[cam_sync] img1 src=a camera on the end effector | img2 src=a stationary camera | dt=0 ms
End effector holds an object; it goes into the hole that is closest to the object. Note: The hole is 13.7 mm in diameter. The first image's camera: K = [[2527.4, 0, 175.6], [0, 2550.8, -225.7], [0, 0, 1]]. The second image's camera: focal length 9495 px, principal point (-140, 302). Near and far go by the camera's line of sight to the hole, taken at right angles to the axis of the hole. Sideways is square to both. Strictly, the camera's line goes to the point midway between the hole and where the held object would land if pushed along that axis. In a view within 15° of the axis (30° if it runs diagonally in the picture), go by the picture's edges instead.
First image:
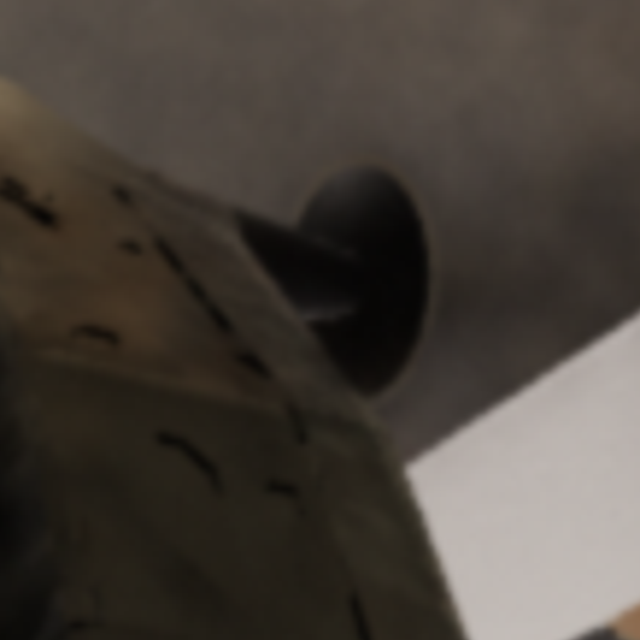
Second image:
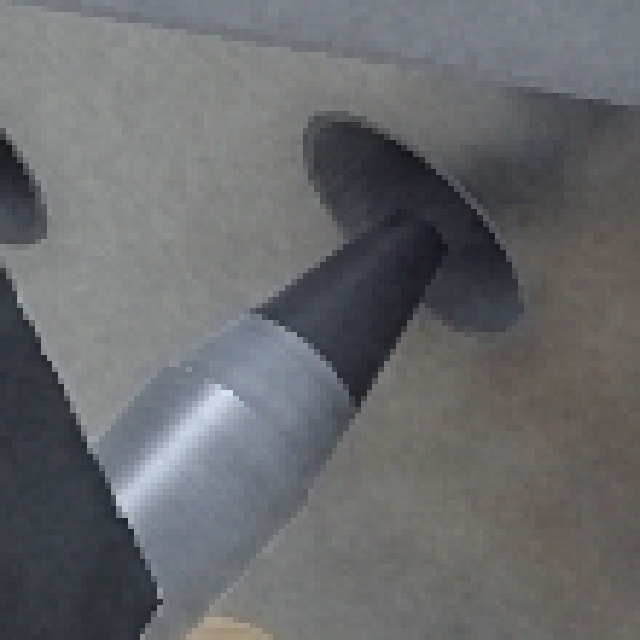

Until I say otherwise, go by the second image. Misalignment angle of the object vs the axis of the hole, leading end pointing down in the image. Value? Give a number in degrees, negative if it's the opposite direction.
-2
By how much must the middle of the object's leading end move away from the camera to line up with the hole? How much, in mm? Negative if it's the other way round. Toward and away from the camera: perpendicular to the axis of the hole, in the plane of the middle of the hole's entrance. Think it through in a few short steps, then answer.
The second image: leading end at (420, 234), hole at (416, 228)
The first image: leading end at (346, 283), hole at (354, 282)
Let g be the gap along the axis, d the offset away from the second image's camera, and s the offset downward in the second image
s ≈ 0.4 mm
In the second image it looks 0.1 mm out along the axis: 0.92 g + 0.4 d = 0.1
In the first image it looks 0.1 mm across the axis (down is positive): -0.85 d - 0.52 s = 0.1
Solving: g = 0.3 mm, d = -0.4 mm
Answer: 0.4
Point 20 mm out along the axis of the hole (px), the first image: (67, 253)
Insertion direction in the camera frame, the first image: [0.82, 0.19, 0.53]
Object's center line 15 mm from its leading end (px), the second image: (230, 440)
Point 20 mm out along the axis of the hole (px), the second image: (149, 491)
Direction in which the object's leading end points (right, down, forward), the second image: [0.64, -0.68, 0.35]
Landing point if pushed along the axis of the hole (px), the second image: (423, 231)
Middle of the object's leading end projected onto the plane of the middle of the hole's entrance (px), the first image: (349, 283)
